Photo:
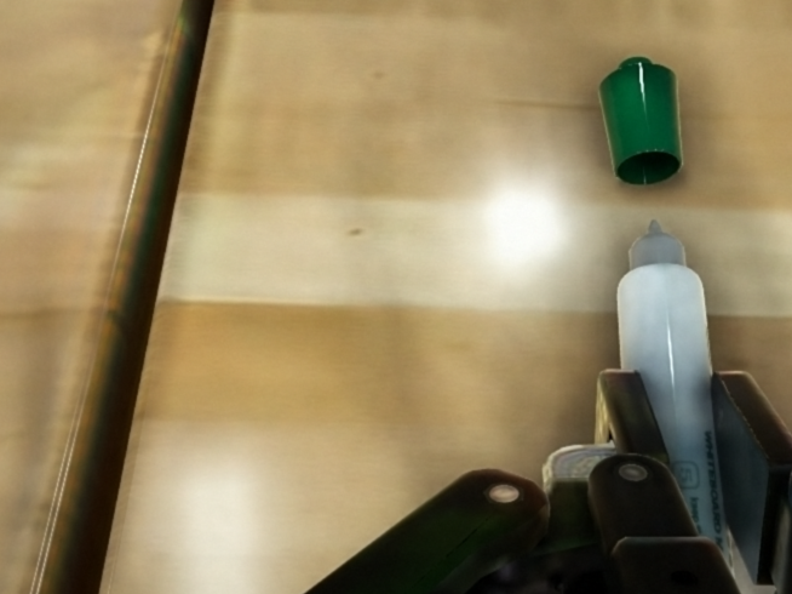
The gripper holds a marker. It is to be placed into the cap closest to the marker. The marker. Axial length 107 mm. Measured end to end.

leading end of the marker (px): (653, 220)
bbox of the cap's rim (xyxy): [617, 151, 679, 183]
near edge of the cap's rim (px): (646, 152)
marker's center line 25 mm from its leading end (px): (662, 324)
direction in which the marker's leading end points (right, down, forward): [0.01, -0.88, 0.48]
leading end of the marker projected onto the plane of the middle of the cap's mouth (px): (647, 173)
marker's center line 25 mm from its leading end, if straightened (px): (667, 328)
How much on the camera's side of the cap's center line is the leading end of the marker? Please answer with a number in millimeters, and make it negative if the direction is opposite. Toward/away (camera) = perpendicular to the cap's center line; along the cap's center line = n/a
-2
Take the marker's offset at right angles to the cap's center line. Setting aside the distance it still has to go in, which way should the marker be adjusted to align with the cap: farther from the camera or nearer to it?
Nearer
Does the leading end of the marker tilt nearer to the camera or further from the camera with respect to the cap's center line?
further
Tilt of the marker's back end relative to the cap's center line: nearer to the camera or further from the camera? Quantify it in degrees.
6° nearer
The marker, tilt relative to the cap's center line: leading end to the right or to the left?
right
